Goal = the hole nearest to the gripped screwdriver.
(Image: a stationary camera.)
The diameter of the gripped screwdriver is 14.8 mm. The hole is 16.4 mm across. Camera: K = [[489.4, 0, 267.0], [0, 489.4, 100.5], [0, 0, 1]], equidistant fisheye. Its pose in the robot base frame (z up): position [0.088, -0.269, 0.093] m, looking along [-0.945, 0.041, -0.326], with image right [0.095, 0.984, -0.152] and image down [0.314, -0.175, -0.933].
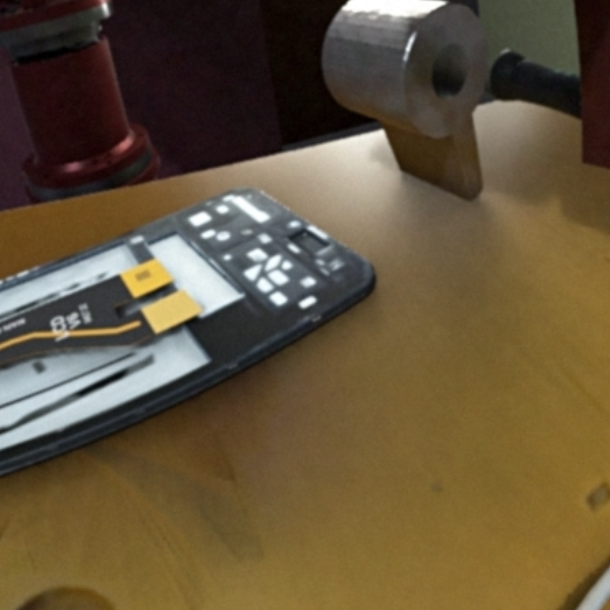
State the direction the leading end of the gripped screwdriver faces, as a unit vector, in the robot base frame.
[-0.91, -0.41, 0.05]
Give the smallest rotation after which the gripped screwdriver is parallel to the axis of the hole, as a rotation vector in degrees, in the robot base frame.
[1, -2, 0]
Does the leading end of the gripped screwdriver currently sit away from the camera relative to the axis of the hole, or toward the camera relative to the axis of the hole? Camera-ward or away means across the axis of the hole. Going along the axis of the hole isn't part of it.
away
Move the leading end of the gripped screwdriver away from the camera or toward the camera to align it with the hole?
toward
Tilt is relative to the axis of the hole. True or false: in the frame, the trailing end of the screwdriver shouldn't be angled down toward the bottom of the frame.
True
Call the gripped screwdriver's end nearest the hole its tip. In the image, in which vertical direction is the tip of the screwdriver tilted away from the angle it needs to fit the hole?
Up
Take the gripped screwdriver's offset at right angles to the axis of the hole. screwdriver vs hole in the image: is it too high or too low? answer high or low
high
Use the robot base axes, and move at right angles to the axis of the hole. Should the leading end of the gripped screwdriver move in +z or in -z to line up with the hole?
+z
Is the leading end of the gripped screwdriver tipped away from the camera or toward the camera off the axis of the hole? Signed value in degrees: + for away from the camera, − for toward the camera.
-1
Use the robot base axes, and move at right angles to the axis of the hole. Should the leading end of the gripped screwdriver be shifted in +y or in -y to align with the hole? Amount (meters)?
0.010 m -y
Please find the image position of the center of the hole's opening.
(450, 72)
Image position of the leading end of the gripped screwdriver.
(498, 73)
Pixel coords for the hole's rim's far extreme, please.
(466, 75)
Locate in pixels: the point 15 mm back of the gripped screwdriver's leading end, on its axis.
(542, 85)
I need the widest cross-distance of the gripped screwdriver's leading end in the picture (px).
47
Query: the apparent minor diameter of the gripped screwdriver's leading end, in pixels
24
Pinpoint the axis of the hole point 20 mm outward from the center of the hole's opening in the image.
(508, 85)
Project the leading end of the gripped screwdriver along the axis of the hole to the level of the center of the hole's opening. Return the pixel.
(473, 67)
